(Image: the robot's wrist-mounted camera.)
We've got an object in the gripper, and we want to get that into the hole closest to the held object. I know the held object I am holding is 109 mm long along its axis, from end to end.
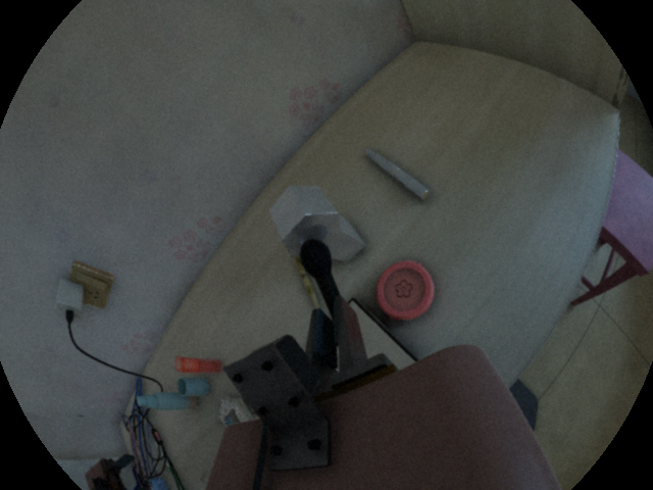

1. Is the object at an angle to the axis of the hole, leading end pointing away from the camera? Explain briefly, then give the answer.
If it were straight, the object would be seen about 54° from end-on
It's seen about 56° from end-on
Its tail end leans 56 - 54 = 2° away from the camera, so its leading end points towards the camera
Answer: No
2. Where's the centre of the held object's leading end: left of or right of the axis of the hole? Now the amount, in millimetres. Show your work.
Leading end at [309, 241], hole at [314, 236]
Gap along the axis ≈ 2.7 mm
Pushed straight in, it lands at [308, 239]
Its miss has a component of 6.8 px left
Scale that way ≈ 1.09 px/mm
Offset = 6.8 / 1.09 = 6.2 mm
Answer: Left, 6.2 mm
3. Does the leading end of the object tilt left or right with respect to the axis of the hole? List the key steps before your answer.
Leading end at [309, 241]
50 mm back along its center line: [328, 289]
If it were straight, that would be at [333, 286]
The difference has a component of 5.5 px left
At about 1.25 px/mm, that's 5.5 / 1.25 = 4.4 mm
Its tail end leans asin(4.4 / 50) = 5° that way, so its leading end points right
Answer: Right
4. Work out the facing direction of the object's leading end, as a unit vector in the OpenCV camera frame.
[-0.35, -0.78, 0.52]
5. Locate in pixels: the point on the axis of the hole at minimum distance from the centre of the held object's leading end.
[315, 238]
